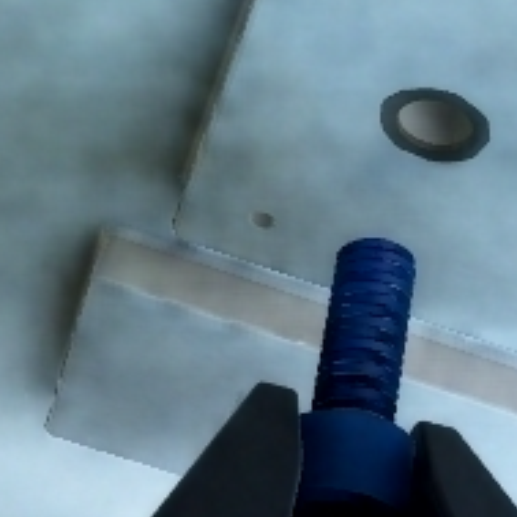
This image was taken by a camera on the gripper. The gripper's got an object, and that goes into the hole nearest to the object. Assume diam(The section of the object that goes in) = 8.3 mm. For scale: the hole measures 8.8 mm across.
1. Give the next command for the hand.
Tilt the object's back end 4.2 deg left and 2.5 deg closer to the camera, pivoting on its leading end. Move the object 2.7 mm right and 4.0 mm farther from the camera. Then slide it straight in.
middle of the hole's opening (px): [434, 125]
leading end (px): [377, 260]
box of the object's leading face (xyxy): [337, 237, 417, 281]
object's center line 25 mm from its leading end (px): [341, 486]
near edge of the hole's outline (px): [440, 101]
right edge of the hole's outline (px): [472, 134]
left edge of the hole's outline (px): [397, 116]
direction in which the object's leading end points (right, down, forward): [0.09, -0.77, 0.63]
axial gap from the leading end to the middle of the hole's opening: 22.6 mm
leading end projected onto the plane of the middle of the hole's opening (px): [417, 98]
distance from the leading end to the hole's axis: 4.8 mm
